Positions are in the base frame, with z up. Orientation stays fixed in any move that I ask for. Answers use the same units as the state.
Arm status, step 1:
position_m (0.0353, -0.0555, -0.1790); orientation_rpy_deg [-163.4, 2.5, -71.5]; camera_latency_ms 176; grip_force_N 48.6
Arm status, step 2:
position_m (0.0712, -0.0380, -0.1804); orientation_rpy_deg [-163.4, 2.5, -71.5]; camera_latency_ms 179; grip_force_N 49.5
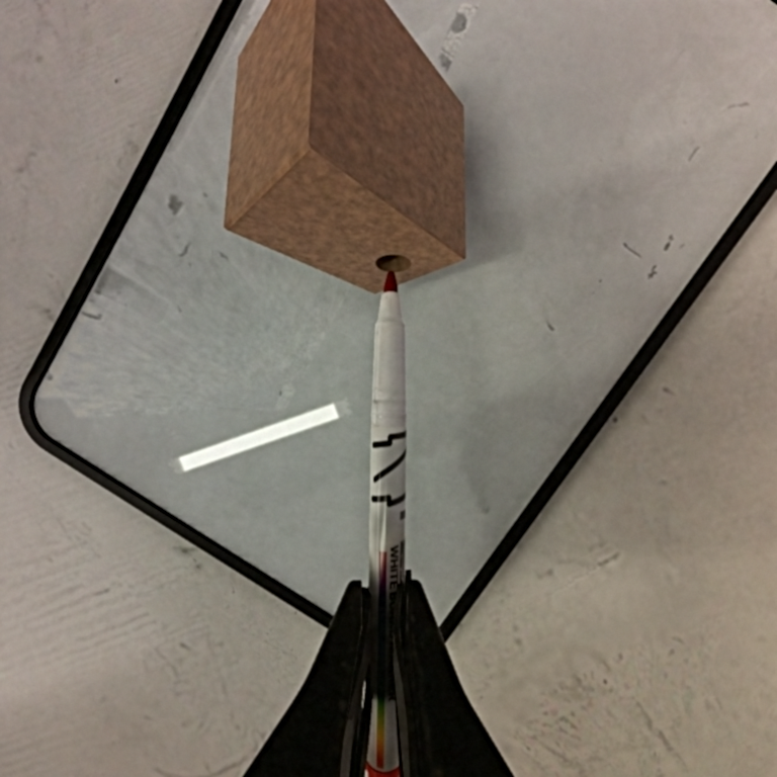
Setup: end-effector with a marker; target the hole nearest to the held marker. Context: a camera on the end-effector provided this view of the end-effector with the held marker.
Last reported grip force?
49.5 N
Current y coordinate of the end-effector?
-0.0380
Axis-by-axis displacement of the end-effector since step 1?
(0.0359, 0.0175, -0.0014)
